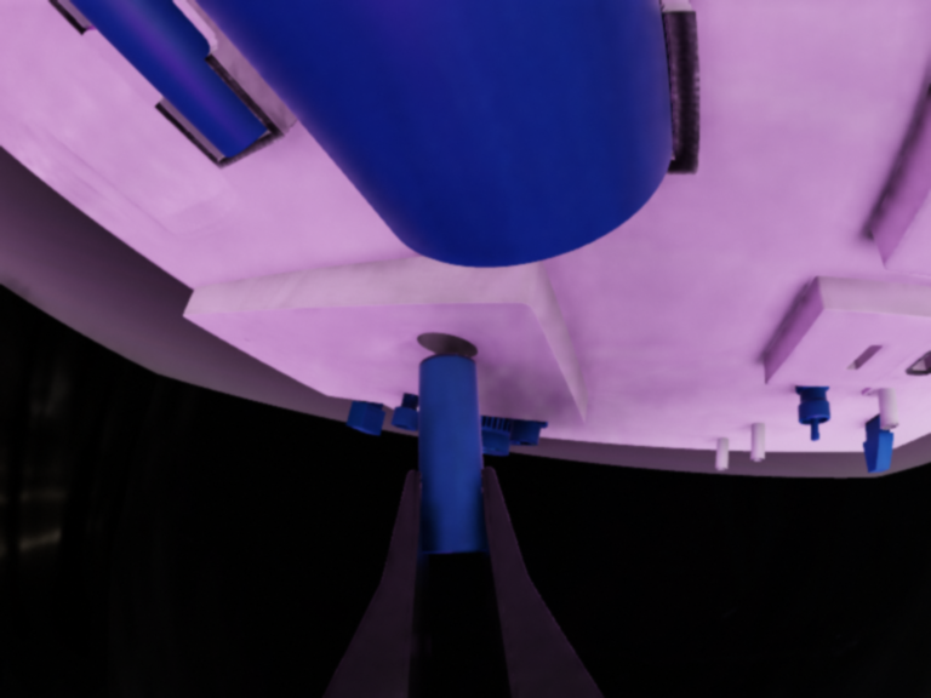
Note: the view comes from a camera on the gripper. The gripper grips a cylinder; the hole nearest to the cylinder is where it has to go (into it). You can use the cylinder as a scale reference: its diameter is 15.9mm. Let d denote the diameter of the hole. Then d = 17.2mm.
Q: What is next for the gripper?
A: Tilt the cylinder's tail end 13° left and 9° farther from the camera, pivoting on its leading end. Shift the cylinder 1.3 mm left and 0.8 mm farther from the camera. Then guide it straight in.
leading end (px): [447, 365]
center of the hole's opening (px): [447, 346]
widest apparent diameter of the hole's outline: 61 px
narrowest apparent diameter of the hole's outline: 22 px
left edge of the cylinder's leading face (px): [418, 364]
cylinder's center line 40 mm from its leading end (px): [452, 514]
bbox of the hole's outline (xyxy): [417, 333, 477, 358]
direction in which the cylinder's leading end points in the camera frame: [-0.05, -0.88, 0.48]
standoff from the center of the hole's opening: 5.7 mm
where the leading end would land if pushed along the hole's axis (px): [452, 346]
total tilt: 16°
